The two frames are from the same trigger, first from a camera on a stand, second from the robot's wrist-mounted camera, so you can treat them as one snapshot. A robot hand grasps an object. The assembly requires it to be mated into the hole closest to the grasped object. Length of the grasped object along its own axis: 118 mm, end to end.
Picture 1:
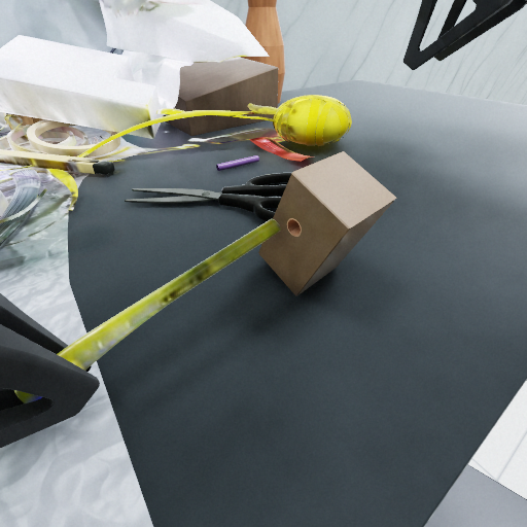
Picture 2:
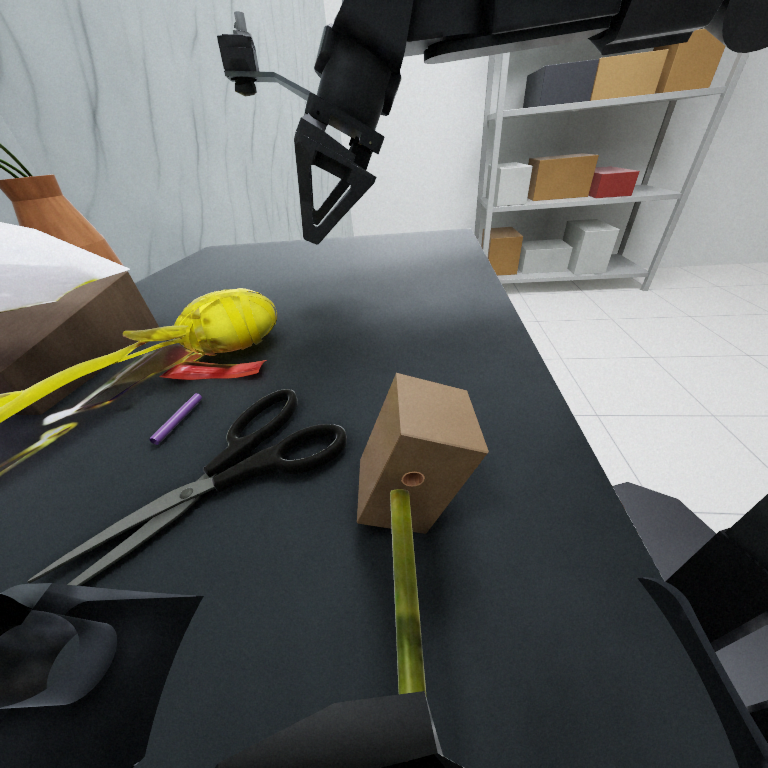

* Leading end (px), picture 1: (276, 224)
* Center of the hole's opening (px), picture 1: (294, 227)
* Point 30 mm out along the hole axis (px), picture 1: (248, 252)
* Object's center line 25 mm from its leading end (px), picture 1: (237, 250)
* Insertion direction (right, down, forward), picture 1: [0.74, -0.44, 0.51]
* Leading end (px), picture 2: (399, 490)
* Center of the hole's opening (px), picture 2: (413, 479)
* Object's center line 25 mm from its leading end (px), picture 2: (403, 558)
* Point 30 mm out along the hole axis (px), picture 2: (420, 552)
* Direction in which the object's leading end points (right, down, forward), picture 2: [-0.02, -0.70, 0.71]
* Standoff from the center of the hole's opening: 6.3 mm
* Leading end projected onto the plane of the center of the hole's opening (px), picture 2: (398, 477)
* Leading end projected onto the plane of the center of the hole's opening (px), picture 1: (285, 219)
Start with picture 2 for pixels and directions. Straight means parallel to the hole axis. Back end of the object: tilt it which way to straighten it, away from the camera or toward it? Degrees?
Toward the camera, 7°
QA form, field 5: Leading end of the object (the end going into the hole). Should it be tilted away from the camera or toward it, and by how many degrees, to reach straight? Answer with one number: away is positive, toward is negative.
7°
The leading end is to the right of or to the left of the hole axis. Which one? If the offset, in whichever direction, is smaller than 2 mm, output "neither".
Left
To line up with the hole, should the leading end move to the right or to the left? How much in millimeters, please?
5.9 mm right
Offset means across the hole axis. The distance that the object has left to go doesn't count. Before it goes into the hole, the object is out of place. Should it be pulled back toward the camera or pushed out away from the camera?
Pushed out
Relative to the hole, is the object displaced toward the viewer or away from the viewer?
Toward the viewer
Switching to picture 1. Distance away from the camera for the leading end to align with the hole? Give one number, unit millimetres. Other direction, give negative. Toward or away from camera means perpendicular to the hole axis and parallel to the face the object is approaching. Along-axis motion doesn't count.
-3.0
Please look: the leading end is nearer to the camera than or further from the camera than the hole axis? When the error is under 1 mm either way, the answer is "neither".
Further
